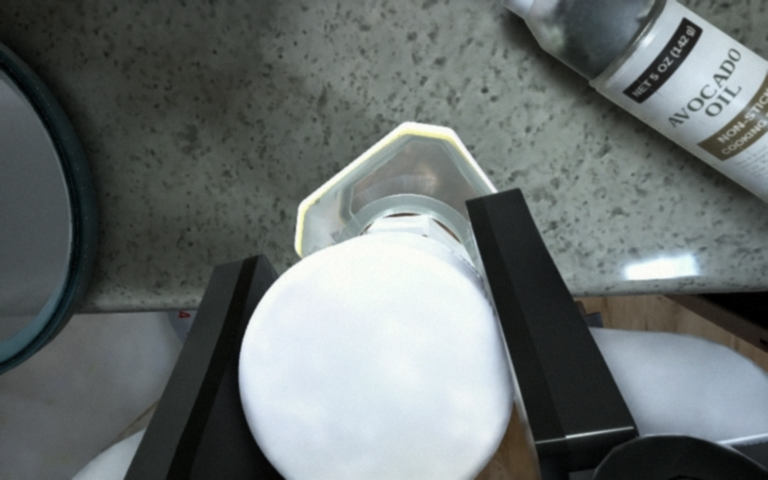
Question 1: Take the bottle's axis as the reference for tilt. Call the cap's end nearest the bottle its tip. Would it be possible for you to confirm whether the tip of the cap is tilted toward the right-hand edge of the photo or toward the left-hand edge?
It is tilted toward the right-hand edge.
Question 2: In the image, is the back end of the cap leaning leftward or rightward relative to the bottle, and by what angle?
Leftward, 4°
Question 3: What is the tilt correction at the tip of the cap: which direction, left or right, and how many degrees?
Left, 4°
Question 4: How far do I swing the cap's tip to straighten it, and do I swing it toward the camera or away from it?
7°, toward the camera
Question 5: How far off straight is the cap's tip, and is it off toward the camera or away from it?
7°, away from the camera
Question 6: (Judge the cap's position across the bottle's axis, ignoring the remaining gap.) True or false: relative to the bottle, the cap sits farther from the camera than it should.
True
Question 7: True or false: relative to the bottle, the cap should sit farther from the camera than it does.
False
